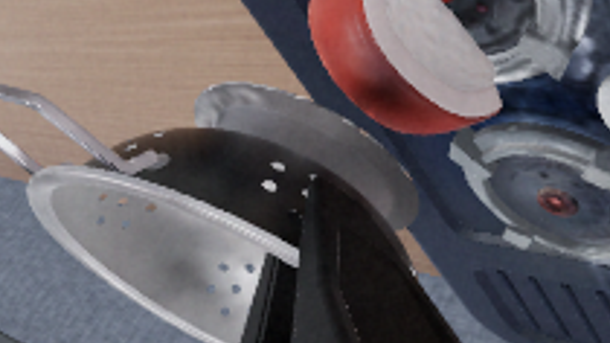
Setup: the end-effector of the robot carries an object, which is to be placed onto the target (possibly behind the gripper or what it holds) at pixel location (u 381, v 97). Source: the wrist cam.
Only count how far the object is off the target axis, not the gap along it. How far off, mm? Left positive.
8.2 mm
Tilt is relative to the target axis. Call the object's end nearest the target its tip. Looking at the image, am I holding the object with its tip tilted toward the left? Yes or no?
Yes
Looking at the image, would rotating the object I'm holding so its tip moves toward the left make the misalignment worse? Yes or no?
Yes
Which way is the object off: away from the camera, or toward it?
away
